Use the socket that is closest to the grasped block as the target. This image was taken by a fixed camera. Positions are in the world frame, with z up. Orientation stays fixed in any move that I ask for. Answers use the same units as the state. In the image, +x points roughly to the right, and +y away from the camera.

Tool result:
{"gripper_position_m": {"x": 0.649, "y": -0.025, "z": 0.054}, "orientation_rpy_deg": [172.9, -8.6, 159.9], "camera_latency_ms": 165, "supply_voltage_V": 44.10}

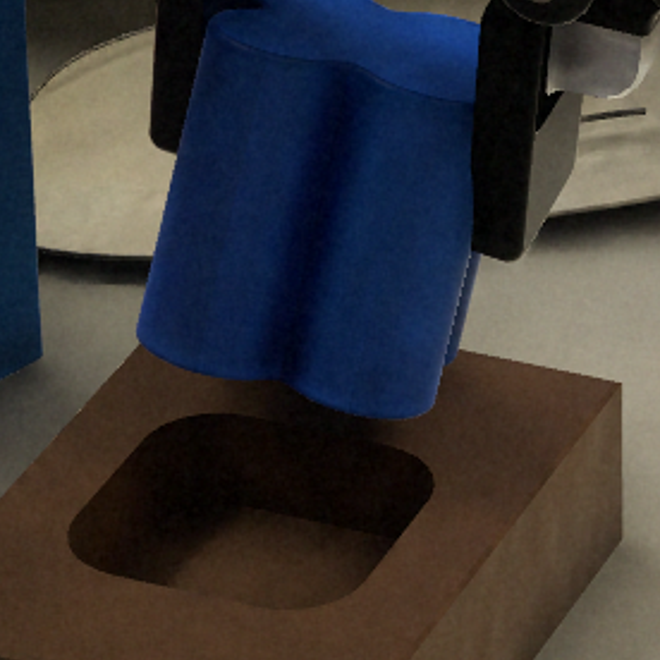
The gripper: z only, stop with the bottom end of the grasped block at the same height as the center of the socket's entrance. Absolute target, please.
{"x": 0.649, "y": -0.025, "z": 0.043}

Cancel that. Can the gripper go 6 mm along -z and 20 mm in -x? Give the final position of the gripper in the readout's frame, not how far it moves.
{"x": 0.629, "y": -0.025, "z": 0.048}
